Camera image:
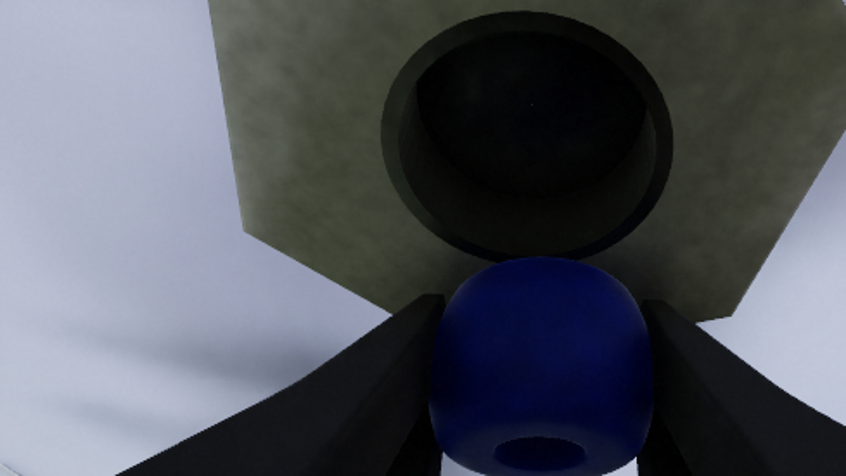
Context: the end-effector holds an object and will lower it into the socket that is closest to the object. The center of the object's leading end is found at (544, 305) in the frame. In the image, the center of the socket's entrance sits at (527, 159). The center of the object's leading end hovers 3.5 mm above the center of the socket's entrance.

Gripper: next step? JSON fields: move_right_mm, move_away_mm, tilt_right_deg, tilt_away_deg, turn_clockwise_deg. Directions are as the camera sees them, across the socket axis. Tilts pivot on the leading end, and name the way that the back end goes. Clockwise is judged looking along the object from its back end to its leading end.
{"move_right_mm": -3.2, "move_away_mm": -20.6, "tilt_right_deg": -1, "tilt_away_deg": -11, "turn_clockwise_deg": 0}
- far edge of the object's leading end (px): (540, 350)
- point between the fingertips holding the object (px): (542, 334)
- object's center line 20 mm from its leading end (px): (540, 445)
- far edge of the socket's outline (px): (523, 255)
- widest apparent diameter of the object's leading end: 183 px
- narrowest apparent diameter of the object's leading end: 100 px
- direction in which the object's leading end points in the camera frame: [0.01, -0.84, 0.54]
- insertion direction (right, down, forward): [0.02, -0.72, 0.69]
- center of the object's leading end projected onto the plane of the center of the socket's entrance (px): (544, 287)
